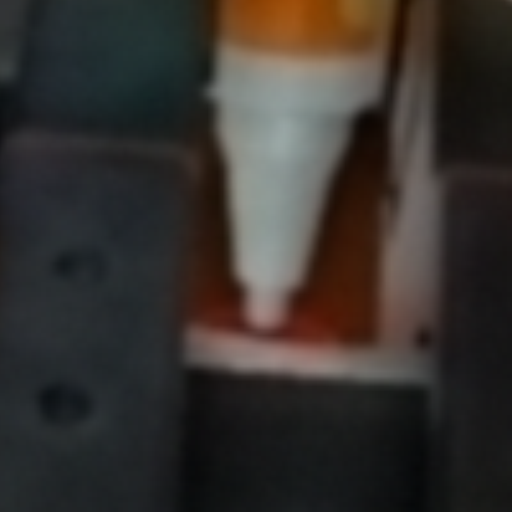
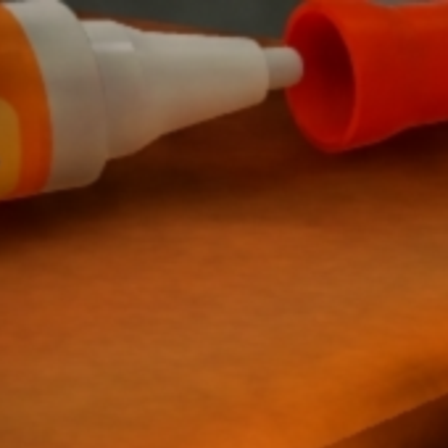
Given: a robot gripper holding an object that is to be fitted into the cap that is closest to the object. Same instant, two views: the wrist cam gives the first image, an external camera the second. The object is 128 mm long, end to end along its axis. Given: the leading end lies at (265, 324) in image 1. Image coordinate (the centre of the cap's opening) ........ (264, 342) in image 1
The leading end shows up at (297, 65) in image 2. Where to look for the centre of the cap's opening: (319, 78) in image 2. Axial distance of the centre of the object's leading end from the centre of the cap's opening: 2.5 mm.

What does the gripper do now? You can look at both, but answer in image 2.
It's lined up and straight, so guide it straight in.
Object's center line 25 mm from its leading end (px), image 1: (287, 75)
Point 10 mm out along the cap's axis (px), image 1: (273, 246)
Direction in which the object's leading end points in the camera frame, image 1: [-0.09, 0.93, 0.35]
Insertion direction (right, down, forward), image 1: [-0.10, 0.93, 0.34]
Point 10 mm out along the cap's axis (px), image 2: (231, 90)
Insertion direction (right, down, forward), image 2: [0.79, -0.27, 0.55]
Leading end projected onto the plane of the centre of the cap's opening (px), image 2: (319, 62)
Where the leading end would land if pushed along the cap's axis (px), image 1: (263, 349)
